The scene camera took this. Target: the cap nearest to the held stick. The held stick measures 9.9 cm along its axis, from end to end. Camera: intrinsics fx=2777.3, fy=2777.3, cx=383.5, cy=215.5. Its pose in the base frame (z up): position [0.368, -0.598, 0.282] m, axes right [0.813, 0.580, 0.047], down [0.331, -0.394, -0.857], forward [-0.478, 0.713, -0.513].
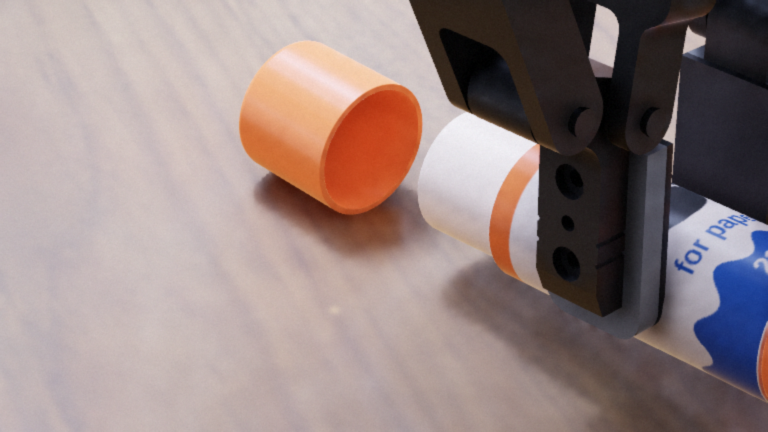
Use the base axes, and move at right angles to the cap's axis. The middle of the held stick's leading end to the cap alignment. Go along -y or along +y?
-y
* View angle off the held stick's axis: 52 deg
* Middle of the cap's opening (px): [372, 149]
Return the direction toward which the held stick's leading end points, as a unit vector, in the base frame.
[-0.98, 0.18, -0.06]
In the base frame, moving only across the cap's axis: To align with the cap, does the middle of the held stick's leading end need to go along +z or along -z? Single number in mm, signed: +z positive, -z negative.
-5
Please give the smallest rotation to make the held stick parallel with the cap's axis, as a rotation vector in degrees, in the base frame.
[1, 3, -1]
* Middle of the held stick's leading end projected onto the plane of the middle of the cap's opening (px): [382, 125]
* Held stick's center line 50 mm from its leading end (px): [661, 263]
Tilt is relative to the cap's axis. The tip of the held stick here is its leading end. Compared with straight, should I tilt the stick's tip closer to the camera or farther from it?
Closer to the camera.
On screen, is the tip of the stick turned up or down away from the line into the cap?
down
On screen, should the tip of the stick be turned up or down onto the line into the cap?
up
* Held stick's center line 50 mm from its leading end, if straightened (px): [658, 278]
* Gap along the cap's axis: 22 mm
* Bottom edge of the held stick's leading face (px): [433, 228]
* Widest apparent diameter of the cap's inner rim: 128 px
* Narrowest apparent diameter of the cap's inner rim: 79 px
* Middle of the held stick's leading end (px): [463, 170]
